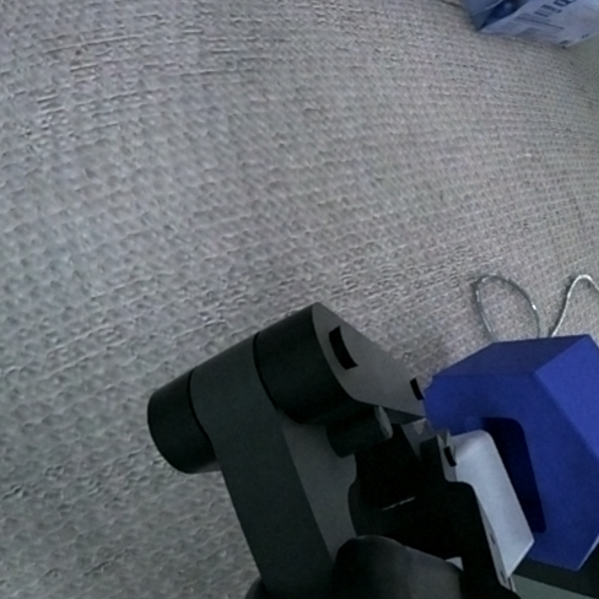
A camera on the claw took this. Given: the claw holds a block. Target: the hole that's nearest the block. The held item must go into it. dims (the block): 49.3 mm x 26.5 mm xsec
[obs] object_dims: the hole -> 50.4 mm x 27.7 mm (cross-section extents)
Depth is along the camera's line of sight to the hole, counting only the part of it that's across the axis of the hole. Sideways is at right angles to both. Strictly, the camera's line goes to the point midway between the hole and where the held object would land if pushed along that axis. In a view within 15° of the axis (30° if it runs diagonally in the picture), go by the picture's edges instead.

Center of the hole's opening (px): (506, 476)
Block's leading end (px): (484, 494)
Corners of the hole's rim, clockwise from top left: (462, 415), (520, 418), (548, 535), (494, 522)
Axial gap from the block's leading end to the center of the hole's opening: 11.4 mm
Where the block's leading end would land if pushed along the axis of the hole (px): (502, 478)

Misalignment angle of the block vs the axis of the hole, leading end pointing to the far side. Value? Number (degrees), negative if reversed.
10.5

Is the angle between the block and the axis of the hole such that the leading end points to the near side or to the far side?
Far side

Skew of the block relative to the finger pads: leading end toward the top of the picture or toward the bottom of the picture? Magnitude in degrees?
Unclear from this view: somewhere between 35.0 degrees up and 7.0 degrees down. A closer look or another angle would help.

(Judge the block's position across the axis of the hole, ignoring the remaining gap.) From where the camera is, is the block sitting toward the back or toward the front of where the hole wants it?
back

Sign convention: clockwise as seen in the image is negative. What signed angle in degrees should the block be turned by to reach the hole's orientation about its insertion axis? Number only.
-11.5

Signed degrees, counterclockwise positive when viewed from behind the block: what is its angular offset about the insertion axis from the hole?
+11.5

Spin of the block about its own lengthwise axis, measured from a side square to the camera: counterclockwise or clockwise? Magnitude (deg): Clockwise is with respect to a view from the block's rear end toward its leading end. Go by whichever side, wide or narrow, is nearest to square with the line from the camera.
29.0 degrees clockwise
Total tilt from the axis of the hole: 10.9 degrees
